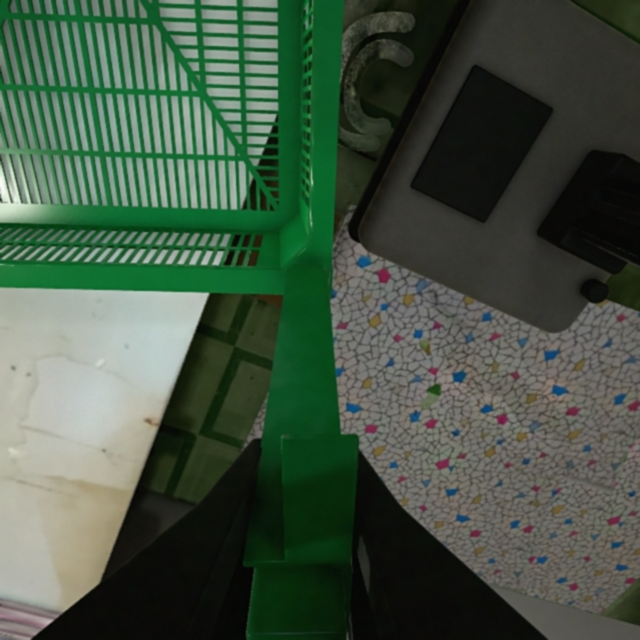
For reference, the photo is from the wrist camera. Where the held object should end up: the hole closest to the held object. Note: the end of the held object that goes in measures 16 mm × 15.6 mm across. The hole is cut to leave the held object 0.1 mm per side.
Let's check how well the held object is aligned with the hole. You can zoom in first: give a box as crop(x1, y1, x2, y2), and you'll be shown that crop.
crop(270, 230, 380, 340)
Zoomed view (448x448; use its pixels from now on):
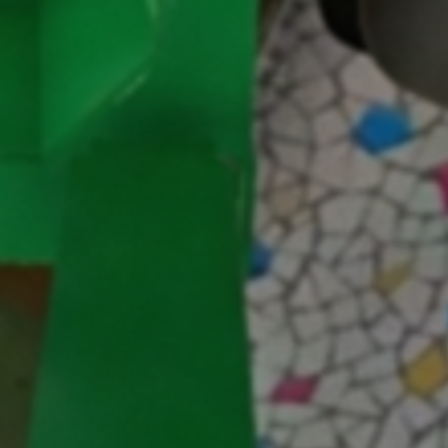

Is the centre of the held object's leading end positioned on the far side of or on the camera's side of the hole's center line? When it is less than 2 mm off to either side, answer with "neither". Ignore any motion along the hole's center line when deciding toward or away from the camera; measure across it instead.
Camera's side

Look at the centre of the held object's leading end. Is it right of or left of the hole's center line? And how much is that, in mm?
Left, 3.2 mm

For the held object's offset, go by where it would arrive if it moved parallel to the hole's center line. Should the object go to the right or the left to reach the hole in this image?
The right

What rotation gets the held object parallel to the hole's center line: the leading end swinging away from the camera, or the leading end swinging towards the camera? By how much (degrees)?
Away, 1.0 degrees

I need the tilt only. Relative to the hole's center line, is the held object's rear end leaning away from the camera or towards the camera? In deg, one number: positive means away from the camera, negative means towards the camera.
+1.0

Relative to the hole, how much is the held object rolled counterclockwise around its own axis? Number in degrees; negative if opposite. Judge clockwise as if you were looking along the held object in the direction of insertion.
+1.2
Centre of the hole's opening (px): (180, 216)
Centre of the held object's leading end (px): (154, 198)
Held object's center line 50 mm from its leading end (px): (149, 378)
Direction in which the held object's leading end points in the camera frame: [-0.01, -0.44, 0.90]
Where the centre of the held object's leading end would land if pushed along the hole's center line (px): (155, 181)
